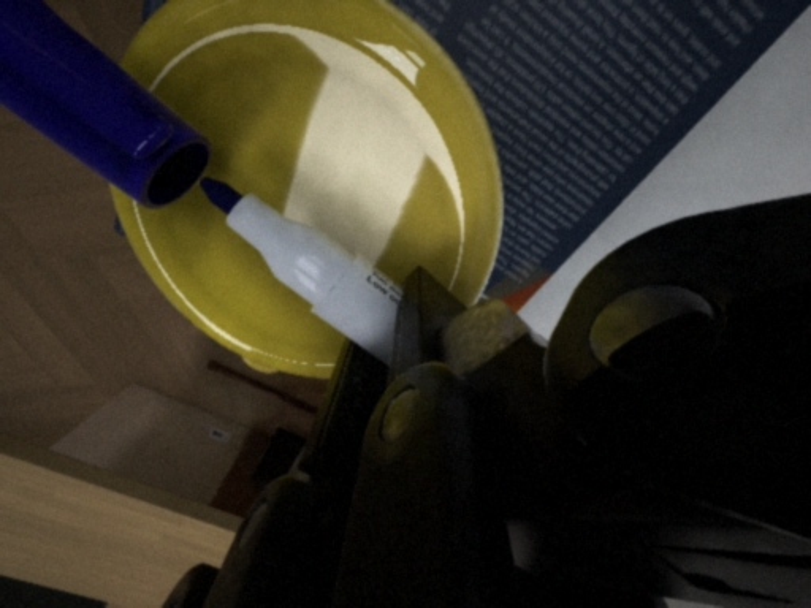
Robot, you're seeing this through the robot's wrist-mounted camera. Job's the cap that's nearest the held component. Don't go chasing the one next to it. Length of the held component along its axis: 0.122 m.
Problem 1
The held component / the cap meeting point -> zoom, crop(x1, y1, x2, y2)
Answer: crop(90, 30, 350, 290)
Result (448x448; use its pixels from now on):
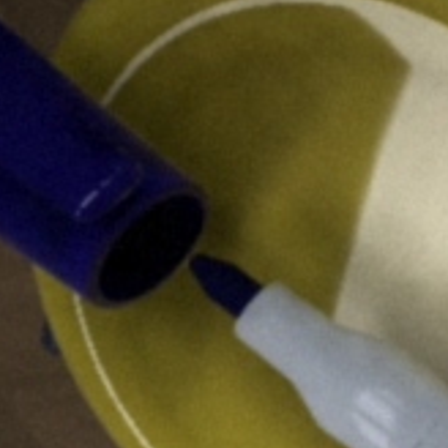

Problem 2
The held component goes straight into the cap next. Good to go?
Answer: Yes. It's lined up and straight, so guide it straight in.
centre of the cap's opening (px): (154, 249)
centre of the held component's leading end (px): (190, 257)
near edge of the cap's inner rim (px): (125, 228)
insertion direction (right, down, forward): [-0.73, -0.60, -0.32]
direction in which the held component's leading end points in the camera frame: [-0.74, -0.60, -0.30]
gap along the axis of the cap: 2.7 mm
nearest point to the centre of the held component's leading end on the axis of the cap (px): (180, 269)
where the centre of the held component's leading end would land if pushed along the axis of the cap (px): (164, 237)
